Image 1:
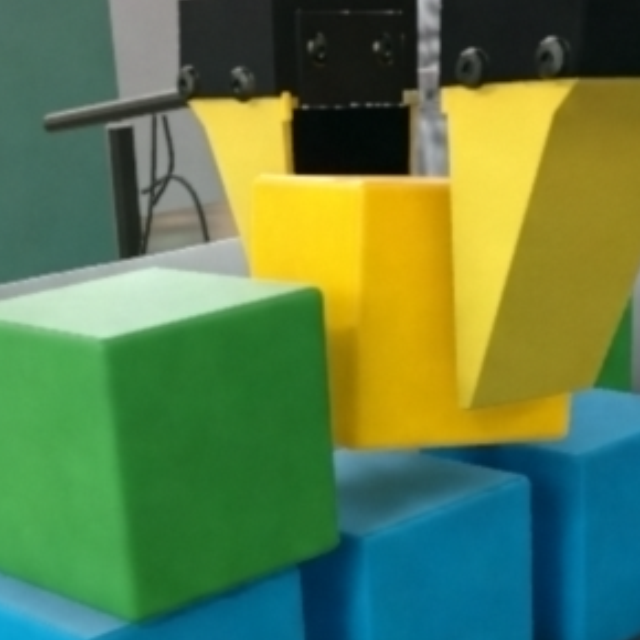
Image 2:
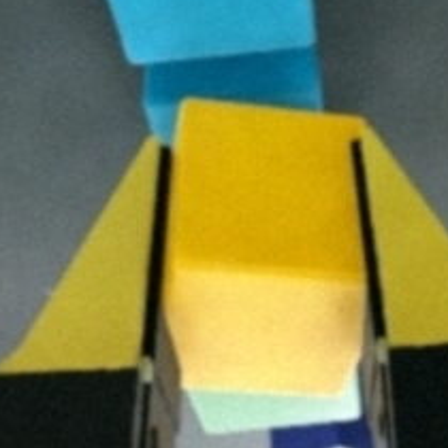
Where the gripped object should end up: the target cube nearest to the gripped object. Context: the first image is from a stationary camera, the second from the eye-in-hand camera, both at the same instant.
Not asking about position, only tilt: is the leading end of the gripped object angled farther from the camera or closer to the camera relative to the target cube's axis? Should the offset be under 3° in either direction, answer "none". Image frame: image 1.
Closer

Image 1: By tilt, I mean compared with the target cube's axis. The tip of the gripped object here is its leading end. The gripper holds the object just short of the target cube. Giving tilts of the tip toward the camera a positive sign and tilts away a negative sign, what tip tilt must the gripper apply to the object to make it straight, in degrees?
-6°

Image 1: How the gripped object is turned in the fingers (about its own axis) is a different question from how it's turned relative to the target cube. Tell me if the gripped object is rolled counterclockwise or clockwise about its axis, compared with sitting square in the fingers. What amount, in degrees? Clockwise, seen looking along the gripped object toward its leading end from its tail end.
16° clockwise

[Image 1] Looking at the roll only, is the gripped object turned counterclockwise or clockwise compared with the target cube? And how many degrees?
17° clockwise

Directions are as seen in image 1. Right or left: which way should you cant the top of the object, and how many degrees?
Left, 6 degrees

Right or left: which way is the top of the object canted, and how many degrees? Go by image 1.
Right, 6 degrees

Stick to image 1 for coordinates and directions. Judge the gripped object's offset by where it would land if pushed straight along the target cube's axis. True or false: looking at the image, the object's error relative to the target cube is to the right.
True

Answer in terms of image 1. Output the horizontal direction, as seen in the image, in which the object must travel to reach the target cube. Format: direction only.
left
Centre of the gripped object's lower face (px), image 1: (401, 425)
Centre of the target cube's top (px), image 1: (364, 484)
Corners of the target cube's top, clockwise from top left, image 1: (198, 493), (366, 438), (535, 475), (362, 539)
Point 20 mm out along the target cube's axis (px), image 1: (356, 328)
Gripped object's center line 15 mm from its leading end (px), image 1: (407, 304)
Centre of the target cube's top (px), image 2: (241, 146)
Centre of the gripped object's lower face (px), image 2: (258, 167)
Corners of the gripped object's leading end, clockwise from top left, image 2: (182, 94), (366, 114), (323, 231), (158, 216)
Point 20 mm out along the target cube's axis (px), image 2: (245, 252)
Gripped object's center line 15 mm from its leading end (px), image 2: (261, 244)
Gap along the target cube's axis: 7 mm
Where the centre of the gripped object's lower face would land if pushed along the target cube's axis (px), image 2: (256, 131)
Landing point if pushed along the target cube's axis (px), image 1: (403, 481)
